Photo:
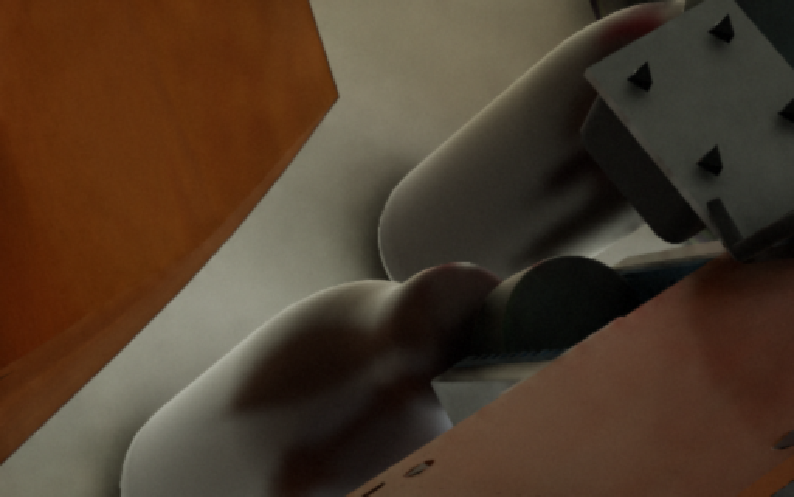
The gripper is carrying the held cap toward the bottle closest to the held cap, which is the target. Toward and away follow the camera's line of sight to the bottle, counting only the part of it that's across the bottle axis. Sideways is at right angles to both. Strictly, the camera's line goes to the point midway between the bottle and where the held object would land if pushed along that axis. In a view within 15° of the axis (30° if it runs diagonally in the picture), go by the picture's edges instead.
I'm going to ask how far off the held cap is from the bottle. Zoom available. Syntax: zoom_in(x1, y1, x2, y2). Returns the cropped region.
zoom_in(380, 107, 770, 497)
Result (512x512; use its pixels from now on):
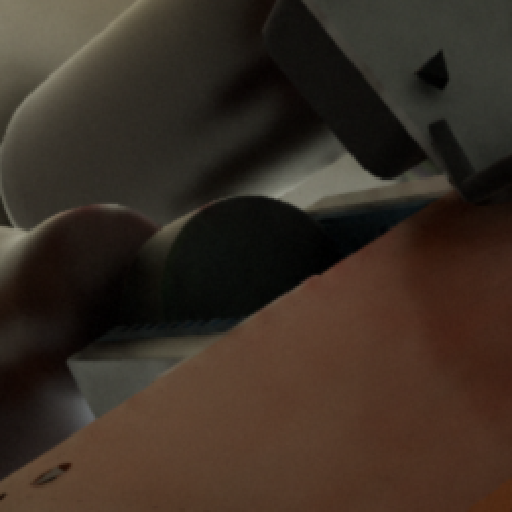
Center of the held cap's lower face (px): (216, 321)

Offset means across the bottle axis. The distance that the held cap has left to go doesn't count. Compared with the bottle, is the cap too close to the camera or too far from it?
Too far

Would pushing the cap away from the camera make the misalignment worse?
Yes
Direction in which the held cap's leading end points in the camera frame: [-0.39, 0.24, 0.89]
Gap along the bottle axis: 3.4 mm
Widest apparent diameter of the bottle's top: 146 px
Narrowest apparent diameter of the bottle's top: 126 px
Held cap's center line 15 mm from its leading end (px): (265, 301)
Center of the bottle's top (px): (121, 281)
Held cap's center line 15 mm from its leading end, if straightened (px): (264, 295)
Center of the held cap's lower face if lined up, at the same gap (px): (131, 275)

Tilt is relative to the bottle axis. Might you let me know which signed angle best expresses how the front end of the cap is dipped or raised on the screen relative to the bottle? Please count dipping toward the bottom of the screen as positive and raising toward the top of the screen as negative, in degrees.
-3°

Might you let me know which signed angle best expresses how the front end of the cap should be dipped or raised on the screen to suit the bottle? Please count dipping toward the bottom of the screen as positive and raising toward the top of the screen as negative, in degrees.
+3°
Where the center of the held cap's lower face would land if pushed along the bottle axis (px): (206, 327)
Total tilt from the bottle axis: 3°
